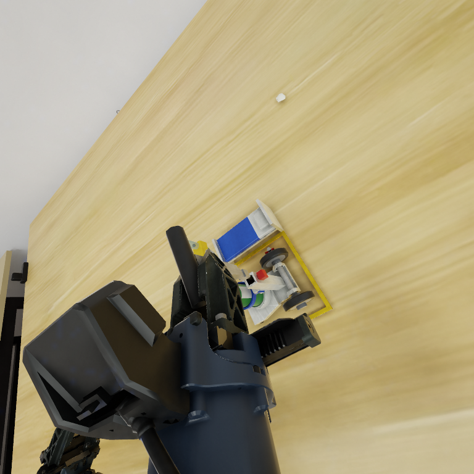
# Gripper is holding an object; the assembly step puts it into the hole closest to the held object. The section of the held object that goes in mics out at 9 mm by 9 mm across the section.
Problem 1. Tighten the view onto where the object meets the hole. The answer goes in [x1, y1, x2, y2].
[200, 220, 300, 320]
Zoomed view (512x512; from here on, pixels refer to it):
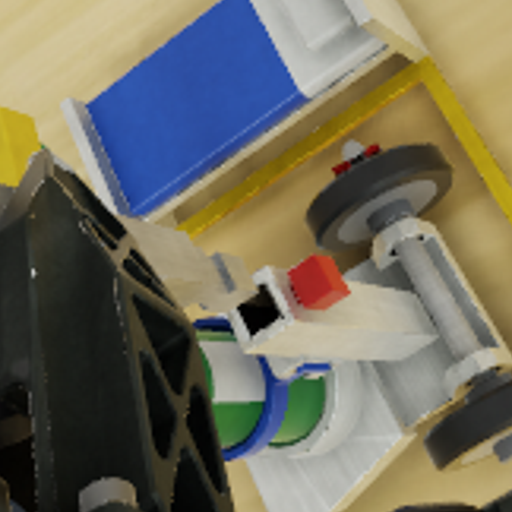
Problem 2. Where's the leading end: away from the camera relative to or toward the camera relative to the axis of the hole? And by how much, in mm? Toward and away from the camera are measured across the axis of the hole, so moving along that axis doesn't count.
toward, 5 mm
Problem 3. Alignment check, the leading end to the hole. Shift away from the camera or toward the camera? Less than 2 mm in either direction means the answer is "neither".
away
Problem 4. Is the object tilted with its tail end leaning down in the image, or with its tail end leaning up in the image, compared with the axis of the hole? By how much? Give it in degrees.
up, 0.8 degrees
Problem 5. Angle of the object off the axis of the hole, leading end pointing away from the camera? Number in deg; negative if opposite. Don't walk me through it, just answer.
5.2
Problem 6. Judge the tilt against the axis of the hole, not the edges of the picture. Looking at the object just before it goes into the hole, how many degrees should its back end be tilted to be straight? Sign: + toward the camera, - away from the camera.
-5.2°
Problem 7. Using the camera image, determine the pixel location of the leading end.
(240,286)
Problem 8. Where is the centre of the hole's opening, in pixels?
(254,309)
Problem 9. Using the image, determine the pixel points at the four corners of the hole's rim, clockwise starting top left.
(228,301), (262,278), (281,317), (247,340)
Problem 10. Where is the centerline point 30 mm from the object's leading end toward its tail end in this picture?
(176,274)
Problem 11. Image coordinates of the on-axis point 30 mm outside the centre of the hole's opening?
(185,301)
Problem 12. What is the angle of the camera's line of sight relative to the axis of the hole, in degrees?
29.0 degrees
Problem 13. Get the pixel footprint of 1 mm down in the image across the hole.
4.4
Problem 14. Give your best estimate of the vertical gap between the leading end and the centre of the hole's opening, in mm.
17 mm
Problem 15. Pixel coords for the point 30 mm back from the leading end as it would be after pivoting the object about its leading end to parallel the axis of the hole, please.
(164,275)
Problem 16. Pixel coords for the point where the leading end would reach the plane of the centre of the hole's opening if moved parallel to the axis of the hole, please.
(277,292)
